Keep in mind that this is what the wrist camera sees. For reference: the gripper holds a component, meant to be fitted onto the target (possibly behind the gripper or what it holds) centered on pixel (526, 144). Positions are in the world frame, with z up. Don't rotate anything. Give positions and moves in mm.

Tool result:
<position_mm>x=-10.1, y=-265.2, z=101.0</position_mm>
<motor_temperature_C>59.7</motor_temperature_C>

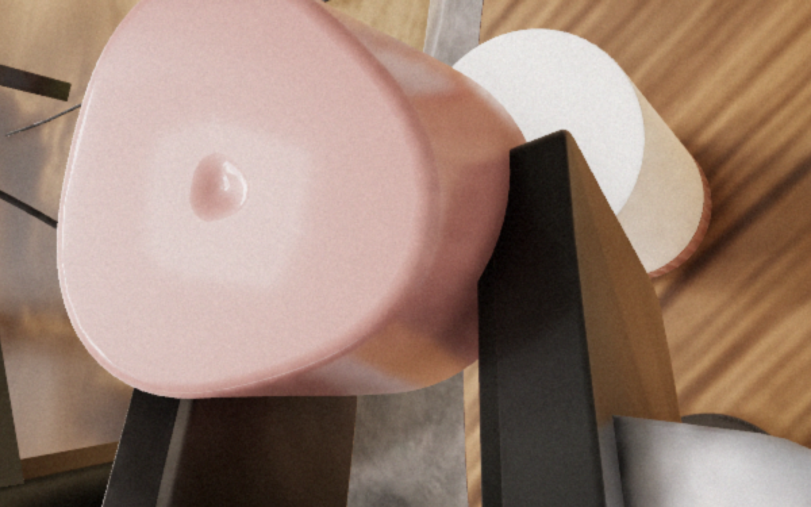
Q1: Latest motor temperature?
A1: 59.7 C
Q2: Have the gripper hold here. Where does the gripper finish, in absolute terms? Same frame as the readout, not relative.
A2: x=-10.1, y=-265.2, z=101.0
